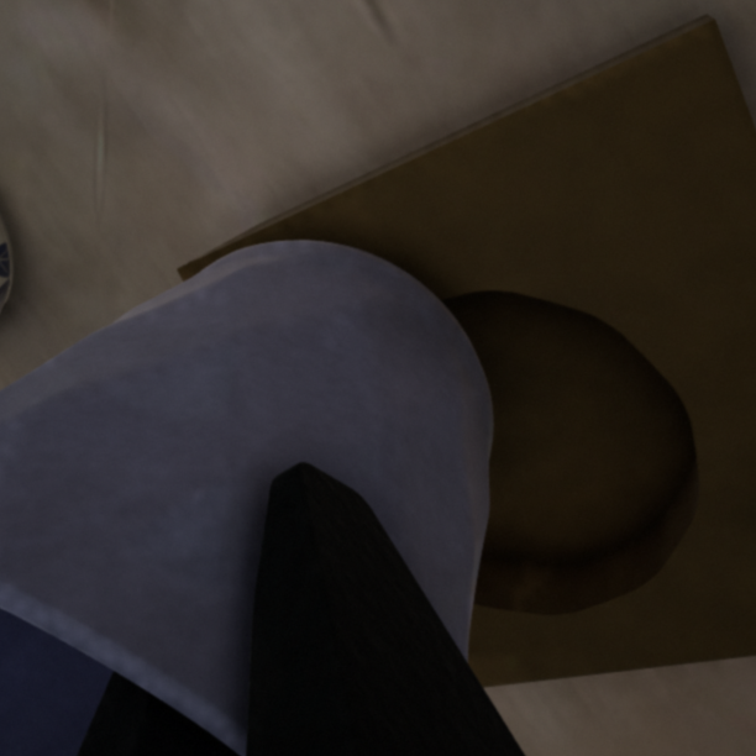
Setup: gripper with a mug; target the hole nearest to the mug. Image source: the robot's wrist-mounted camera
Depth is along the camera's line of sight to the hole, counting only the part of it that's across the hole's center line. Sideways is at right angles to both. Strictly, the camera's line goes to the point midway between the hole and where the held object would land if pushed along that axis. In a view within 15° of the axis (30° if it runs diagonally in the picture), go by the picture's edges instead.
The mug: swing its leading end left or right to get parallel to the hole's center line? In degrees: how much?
right, 5 deg
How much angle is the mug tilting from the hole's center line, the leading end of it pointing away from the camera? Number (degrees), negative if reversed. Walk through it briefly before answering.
Leading end at [322, 397]
50 mm back along its center line: [219, 559]
If it were straight, that would be at [197, 539]
The difference has a component of 4.9 px farther from the camera
At about 4.8 px/mm, that's 4.9 / 4.8 = 1.0 mm
Its tail end leans asin(1.0 / 50) = 1° that way, so its leading end points closer to the camera
Answer: -1
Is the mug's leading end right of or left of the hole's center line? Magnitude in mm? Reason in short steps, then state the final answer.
Leading end at [322, 397], hole at [502, 463]
Gap along the axis ≈ 5.7 mm
Pushed straight in, it lands at [332, 386]
Its miss has a component of 185.4 px left
Scale that way ≈ 4.91 px/mm
Offset = 185.4 / 4.91 = 37.8 mm
Answer: left, 37.8 mm
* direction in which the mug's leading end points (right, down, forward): [0.28, -0.41, 0.87]
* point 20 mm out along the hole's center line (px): [482, 519]
